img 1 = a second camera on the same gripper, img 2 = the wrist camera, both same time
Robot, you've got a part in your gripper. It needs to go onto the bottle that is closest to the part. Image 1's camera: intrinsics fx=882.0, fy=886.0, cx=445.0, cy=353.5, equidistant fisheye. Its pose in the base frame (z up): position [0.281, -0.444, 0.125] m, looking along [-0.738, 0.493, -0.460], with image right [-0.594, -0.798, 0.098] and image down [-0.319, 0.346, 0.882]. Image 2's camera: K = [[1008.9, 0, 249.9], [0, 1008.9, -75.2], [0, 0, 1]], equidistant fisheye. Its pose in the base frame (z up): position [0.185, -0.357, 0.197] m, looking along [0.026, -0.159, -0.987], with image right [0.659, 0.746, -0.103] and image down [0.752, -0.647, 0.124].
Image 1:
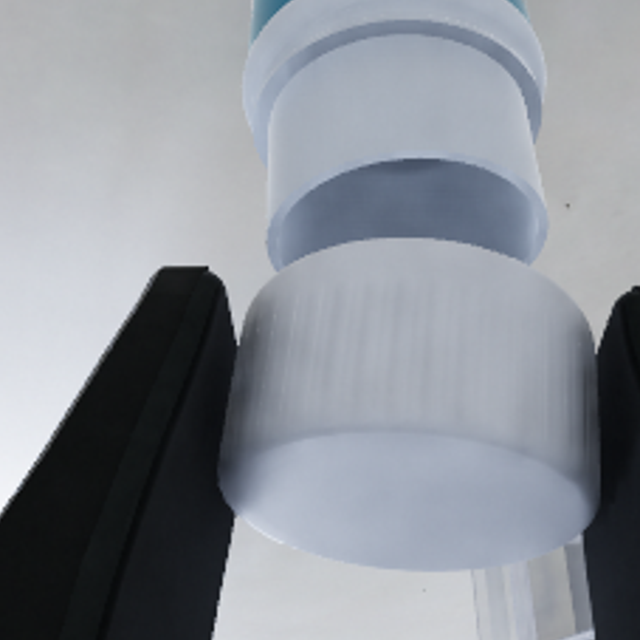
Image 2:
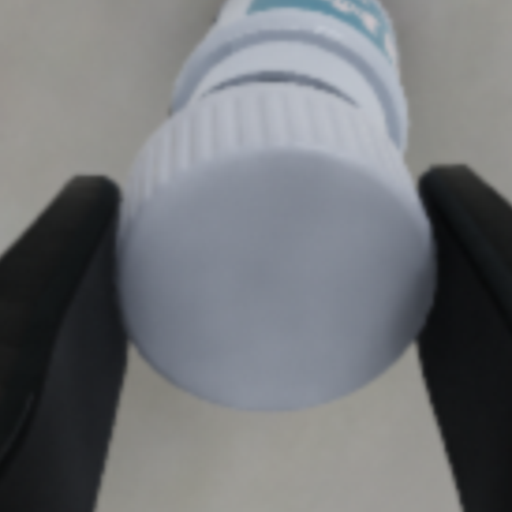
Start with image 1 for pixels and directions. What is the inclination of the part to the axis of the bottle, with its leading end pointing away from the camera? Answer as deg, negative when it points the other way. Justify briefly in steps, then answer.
If it were straight, the part would be seen about 62° from end-on
It's seen about 57° from end-on
Its tail end leans 62 - 57 = 5° towards the camera, so its leading end points away from the camera
So: 5
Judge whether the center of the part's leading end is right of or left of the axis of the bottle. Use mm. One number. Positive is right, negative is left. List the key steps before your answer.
Leading end at [418, 348], bottle at [408, 243]
Gap along the axis ≈ 12.8 mm
Pushed straight on, it lands at [408, 245]
Its miss has a component of 0.2 px right
Scale that way ≈ 9.18 px/mm
Offset = 0.2 / 9.18 = 0.0 mm
So: 0.0
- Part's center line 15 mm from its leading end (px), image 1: [408, 484]
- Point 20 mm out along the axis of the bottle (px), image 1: [424, 412]
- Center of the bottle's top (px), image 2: [276, 179]
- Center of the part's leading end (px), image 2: [267, 214]
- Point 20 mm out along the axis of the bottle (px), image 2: [262, 241]
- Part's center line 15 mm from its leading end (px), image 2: [275, 277]
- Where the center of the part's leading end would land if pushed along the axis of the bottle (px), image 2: [275, 177]
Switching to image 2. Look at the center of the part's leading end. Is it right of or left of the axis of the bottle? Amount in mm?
Left, 0.1 mm
